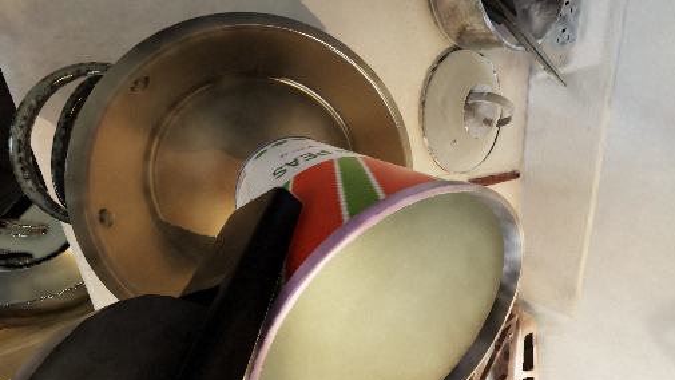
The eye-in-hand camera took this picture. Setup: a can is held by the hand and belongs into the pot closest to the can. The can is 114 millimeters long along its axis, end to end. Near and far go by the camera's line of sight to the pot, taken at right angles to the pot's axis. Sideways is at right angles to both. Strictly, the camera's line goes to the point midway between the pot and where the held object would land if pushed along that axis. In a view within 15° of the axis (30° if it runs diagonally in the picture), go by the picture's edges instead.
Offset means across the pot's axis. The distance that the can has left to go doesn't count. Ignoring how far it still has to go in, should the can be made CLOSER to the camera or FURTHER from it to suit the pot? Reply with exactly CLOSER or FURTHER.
FURTHER
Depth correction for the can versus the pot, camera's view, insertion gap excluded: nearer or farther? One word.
farther
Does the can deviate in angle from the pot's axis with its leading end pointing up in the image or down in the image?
up
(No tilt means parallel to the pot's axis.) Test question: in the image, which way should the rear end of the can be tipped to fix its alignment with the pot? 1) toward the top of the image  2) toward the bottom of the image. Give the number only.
1
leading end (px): (296, 194)
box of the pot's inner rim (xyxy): [85, 26, 408, 335]
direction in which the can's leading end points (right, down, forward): [-0.42, -0.29, 0.86]
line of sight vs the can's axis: 22.7°
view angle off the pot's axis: 18.1°
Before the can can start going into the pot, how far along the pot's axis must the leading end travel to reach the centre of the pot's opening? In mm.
Can't tell exactly at this size: about 0 to 15 mm. A closer look would settle it.
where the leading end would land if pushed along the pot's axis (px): (294, 192)
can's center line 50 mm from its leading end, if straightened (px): (326, 211)
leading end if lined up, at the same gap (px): (297, 197)
